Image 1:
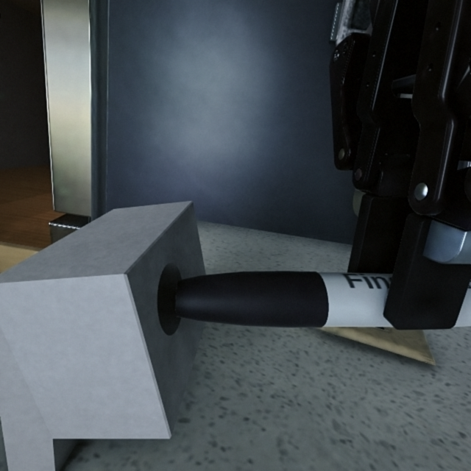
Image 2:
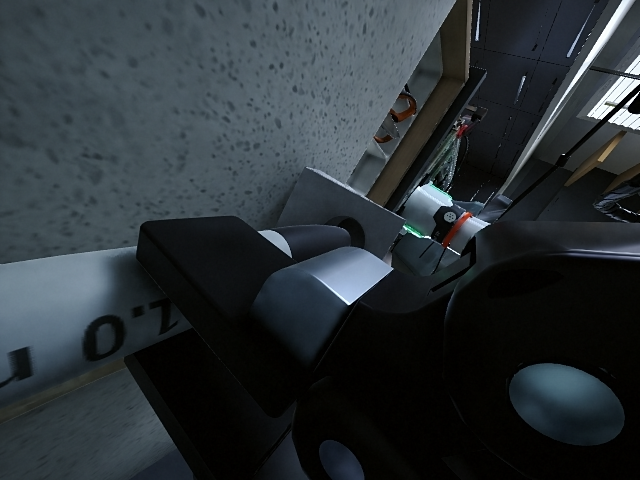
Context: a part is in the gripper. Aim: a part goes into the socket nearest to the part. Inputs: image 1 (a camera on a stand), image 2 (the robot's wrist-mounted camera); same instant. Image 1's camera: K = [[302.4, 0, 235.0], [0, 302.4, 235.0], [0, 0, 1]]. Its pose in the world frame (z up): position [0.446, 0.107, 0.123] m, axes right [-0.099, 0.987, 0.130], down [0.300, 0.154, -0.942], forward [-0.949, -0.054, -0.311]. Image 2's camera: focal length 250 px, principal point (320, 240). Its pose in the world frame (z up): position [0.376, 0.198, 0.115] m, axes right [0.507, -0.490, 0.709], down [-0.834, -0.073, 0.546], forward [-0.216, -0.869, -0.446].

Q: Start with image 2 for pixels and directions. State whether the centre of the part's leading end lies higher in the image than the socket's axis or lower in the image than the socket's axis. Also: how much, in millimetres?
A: 0 mm
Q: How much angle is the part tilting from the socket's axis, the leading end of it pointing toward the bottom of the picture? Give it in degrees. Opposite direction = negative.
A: -4
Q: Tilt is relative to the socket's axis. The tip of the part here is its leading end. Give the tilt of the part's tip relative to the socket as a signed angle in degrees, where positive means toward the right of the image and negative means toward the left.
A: +14°
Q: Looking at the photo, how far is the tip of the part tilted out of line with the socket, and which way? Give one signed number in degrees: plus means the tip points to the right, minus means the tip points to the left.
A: 14°
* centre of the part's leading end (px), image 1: (176, 298)
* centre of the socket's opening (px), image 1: (171, 297)
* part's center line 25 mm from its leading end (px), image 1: (246, 298)
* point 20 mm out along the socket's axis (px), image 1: (227, 294)
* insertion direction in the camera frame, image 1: [-0.99, 0.09, 0.13]
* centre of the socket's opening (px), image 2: (340, 241)
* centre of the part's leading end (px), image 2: (339, 241)
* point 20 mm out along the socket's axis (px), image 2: (330, 245)
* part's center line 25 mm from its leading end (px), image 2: (312, 249)
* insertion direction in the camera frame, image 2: [0.30, -0.07, 0.95]
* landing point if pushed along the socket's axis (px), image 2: (340, 240)
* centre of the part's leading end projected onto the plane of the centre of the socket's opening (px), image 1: (171, 298)
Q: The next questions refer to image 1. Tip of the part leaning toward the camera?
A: Yes
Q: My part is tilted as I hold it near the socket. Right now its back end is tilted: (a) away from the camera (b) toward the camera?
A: a
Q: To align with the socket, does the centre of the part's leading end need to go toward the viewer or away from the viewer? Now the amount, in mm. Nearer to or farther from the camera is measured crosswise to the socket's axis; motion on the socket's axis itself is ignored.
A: 0 mm
